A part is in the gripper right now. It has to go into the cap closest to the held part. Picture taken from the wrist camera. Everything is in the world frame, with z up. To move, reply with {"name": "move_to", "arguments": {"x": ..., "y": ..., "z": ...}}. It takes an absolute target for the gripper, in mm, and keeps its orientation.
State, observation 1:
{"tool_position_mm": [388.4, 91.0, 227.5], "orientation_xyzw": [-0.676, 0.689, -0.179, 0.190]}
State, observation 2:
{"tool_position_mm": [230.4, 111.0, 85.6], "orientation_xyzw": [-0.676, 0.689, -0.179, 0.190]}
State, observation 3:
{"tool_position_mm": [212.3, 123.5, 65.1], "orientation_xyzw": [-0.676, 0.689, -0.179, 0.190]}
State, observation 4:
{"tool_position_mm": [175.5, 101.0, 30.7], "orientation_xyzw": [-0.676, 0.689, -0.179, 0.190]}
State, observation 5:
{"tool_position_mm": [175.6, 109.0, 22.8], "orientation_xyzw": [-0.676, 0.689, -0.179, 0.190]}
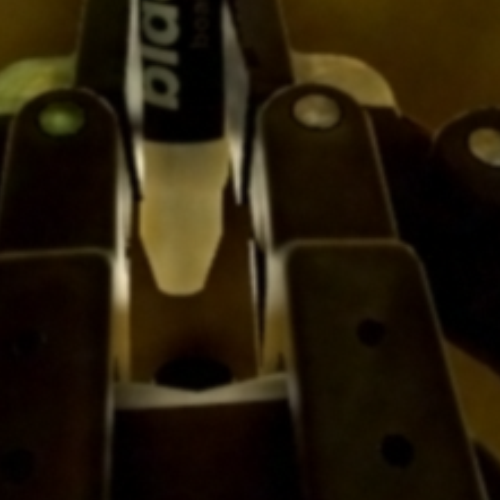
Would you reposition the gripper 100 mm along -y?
{"name": "move_to", "arguments": {"x": 175.6, "y": 9.0, "z": 22.8}}
